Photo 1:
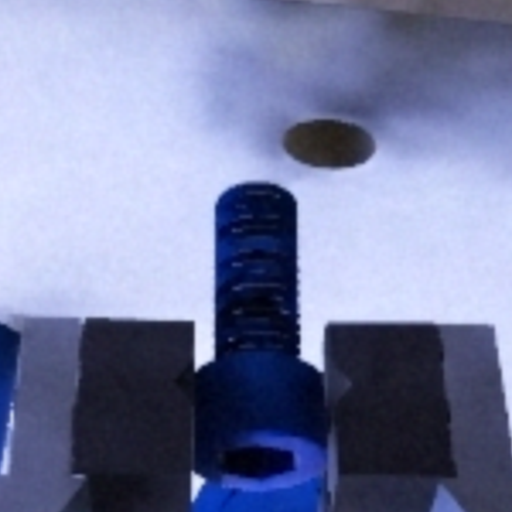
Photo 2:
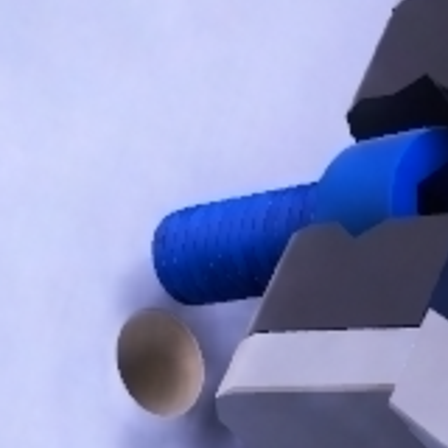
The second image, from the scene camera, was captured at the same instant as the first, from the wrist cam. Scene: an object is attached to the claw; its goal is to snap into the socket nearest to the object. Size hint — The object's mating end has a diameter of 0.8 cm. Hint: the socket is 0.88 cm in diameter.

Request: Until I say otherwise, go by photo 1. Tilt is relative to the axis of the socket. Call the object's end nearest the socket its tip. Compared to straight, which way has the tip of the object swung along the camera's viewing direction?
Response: Away from the camera
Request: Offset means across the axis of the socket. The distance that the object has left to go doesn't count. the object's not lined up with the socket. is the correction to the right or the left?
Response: to the right
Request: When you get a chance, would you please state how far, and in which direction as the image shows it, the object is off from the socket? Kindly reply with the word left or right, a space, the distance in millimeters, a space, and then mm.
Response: left 6.5 mm
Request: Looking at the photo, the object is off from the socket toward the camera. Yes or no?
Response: No
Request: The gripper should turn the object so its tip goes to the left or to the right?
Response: So the tip goes to the right.
